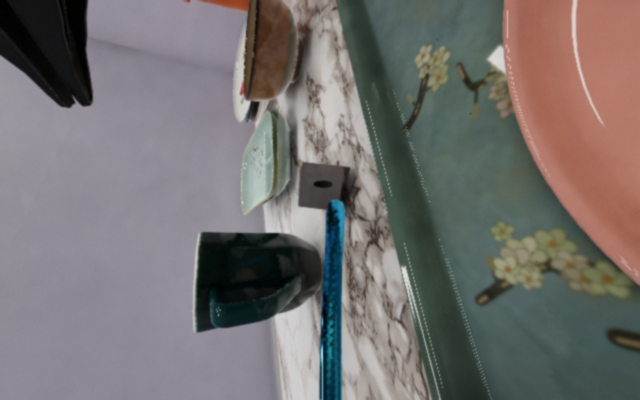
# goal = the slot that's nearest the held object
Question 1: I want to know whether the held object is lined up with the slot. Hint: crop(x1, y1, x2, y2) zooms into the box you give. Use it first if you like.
crop(280, 160, 380, 260)
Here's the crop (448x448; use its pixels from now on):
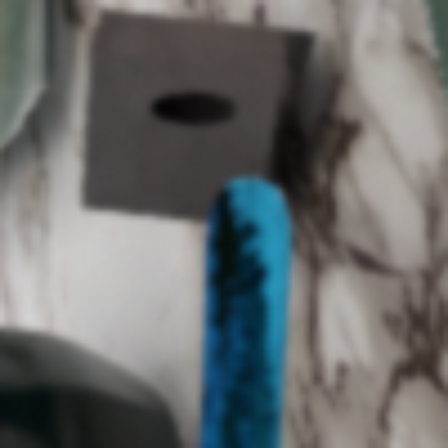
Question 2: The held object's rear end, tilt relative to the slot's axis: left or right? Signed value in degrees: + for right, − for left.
1
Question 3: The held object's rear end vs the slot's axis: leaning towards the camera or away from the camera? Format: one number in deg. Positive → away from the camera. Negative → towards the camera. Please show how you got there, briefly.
Leading end at (250, 180)
30 mm back along its center line: (249, 334)
If it were straight, that would be at (248, 306)
The difference has a component of 29.6 px away from the camera
At about 6.18 px/mm, that's 29.6 / 6.18 = 4.8 mm
Its rear end leans asin(4.8 / 30) = 9° that way, so its leading end points towards the camera
So: 9
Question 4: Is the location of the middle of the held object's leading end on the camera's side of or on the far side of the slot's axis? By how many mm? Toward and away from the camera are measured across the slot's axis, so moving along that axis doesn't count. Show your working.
Leading end at (250, 180), slot at (194, 109)
Gap along the axis ≈ 24.1 mm
Pushed straight in, it lands at (251, 106)
Its miss has a component of 6.2 px towards the camera
Scale that way ≈ 5.22 px/mm
Offset = 6.2 / 5.22 = 1.2 mm
So: 1.2 mm to the camera's side
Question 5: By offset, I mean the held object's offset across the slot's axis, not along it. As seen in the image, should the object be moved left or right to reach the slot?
Left
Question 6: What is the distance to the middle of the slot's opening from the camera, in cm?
17.5 cm
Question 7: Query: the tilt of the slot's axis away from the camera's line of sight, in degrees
28
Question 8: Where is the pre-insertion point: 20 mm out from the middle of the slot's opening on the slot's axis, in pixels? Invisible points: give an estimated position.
(187, 169)
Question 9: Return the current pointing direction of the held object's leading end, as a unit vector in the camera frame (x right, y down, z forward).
[0.06, -0.65, 0.76]
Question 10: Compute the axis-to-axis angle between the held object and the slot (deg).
9
